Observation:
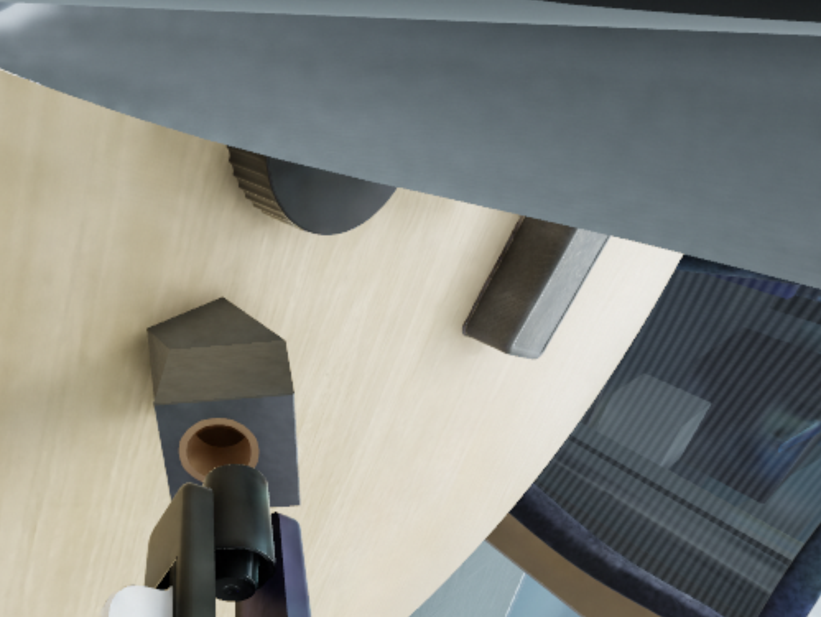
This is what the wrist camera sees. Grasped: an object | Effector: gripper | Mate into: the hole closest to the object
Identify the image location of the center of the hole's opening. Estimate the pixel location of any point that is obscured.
(218, 452)
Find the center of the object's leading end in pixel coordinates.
(235, 484)
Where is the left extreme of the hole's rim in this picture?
(186, 451)
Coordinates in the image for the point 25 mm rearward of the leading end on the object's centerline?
(232, 580)
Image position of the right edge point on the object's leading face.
(267, 486)
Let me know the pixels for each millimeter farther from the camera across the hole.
3.0
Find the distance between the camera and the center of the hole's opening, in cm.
15.8 cm
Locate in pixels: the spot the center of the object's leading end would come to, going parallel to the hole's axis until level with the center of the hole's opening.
(236, 437)
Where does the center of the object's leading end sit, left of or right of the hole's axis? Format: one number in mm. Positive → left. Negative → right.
-4.7
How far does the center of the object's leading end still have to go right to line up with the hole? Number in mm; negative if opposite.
-4.7
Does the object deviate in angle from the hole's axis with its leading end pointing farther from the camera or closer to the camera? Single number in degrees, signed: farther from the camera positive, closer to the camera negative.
-13
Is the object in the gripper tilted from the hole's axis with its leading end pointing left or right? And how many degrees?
0 degrees
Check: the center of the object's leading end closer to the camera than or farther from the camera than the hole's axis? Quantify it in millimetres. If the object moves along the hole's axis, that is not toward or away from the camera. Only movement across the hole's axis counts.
Closer, 5.4 mm
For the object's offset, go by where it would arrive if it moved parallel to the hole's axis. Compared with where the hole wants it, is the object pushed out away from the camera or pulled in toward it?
Pulled in
